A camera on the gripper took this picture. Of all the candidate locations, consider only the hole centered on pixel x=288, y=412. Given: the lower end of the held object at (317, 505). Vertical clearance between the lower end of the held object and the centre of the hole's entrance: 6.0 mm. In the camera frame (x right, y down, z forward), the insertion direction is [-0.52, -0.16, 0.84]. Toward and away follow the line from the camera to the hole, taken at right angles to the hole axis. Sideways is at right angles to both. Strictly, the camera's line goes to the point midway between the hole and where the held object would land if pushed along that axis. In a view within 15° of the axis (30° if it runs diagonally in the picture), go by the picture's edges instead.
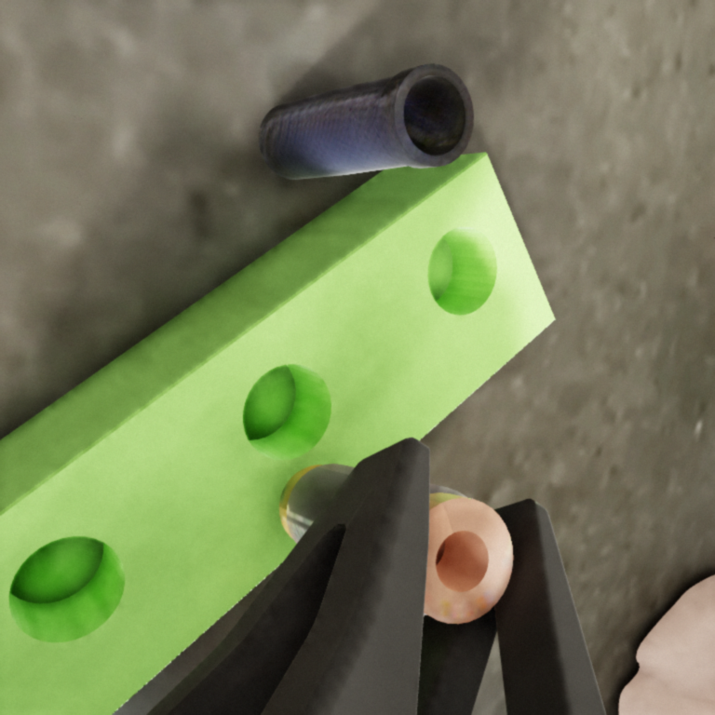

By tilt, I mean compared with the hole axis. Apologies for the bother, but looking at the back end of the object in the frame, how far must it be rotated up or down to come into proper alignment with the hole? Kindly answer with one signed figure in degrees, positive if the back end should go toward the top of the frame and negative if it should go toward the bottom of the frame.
-5°

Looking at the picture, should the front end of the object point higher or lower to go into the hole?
higher

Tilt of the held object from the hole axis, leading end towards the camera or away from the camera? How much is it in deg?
Away, 14 deg

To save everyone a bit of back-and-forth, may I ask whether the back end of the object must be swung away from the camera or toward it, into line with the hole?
Away

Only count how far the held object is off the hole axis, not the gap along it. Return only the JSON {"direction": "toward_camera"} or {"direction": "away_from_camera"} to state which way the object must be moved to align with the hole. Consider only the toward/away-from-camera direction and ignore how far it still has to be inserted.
{"direction": "toward_camera"}

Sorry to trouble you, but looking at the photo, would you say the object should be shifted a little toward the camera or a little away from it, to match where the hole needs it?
toward

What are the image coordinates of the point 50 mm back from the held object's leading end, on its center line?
(435, 550)

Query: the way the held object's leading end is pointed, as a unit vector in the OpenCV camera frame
[-0.38, 0.05, 0.92]

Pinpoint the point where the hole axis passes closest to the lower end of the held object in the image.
(302, 419)

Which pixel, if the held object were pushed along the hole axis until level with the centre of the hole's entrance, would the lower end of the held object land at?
(304, 496)
